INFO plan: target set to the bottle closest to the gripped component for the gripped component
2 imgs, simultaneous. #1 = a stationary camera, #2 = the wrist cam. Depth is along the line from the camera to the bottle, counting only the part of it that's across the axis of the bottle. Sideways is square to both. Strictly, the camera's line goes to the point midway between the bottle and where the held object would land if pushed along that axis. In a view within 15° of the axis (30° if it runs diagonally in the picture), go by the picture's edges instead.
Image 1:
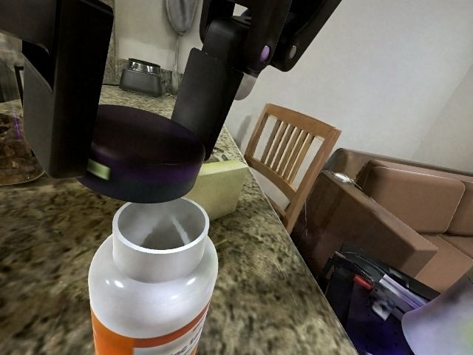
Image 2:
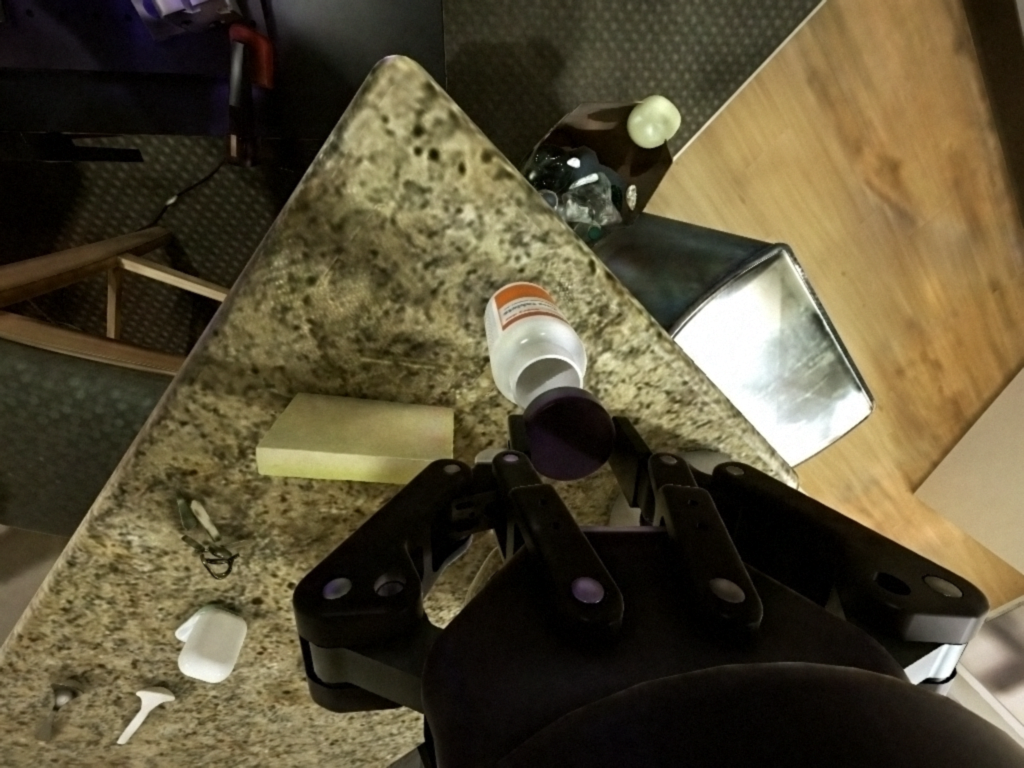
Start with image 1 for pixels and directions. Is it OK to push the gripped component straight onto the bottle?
No. Tilt the gripped component's rear end 9 degrees left and 6 degrees farther from the camera, pivoting on its leading end. Shift the gripped component 10 mm right and 6 mm closer to the camera. Then push it straight on.
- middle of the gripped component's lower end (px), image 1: (139, 166)
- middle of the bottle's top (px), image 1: (164, 218)
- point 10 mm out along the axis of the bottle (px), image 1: (167, 196)
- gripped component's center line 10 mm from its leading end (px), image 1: (145, 140)
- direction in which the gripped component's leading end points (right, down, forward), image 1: [-0.40, 0.80, 0.44]
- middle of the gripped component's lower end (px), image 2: (563, 427)
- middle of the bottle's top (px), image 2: (547, 387)
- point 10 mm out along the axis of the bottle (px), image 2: (552, 398)
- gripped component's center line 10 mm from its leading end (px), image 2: (567, 437)
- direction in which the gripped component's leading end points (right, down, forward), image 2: [-0.05, -0.33, 0.94]
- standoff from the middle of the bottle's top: 18 mm
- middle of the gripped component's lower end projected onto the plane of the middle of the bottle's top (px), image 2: (555, 405)
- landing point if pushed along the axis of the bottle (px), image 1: (137, 208)
